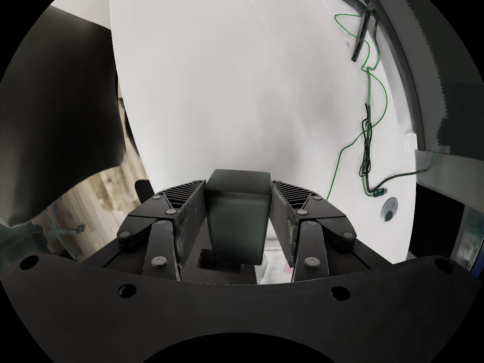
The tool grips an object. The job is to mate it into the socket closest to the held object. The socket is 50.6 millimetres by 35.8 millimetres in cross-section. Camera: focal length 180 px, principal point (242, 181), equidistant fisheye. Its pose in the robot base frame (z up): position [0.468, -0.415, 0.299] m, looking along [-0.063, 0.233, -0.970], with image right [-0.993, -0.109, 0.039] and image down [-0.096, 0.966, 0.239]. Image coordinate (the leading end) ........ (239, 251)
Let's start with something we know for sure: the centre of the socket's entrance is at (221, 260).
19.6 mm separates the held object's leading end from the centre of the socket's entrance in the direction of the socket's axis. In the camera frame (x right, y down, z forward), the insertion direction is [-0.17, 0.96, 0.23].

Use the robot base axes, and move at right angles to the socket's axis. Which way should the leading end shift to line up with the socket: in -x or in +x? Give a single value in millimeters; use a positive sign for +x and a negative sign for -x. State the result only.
17.5
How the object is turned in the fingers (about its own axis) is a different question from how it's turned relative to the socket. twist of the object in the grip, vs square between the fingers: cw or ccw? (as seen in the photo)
cw
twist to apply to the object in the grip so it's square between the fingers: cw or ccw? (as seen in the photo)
ccw
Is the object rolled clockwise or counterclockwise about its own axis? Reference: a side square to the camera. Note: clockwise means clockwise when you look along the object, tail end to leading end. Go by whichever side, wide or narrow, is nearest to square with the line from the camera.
Clockwise
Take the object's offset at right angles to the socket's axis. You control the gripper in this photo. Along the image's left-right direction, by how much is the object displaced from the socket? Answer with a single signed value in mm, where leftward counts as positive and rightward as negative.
-17.8 mm
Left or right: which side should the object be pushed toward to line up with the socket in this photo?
left
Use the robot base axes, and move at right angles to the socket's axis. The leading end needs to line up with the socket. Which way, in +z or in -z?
-z
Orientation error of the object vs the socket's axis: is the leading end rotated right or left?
Right
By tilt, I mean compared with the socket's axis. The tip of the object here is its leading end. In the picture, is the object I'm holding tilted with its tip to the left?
No
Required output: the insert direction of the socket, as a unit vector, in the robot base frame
[0.06, 1.00, 0.00]
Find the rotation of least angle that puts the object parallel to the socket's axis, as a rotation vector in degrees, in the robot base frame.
[17, -1, -10]
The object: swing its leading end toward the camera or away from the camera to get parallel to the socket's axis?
Toward
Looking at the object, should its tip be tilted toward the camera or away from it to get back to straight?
toward
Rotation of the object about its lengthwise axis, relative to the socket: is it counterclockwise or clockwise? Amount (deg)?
Clockwise, 7°
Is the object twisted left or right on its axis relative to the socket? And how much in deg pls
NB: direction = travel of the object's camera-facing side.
Left, 7°
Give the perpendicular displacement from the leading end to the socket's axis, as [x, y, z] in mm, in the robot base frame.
[17.5, -1.1, -4.1]
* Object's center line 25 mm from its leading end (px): (240, 236)
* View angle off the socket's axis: 51°
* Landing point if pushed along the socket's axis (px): (236, 265)
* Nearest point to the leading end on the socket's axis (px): (223, 247)
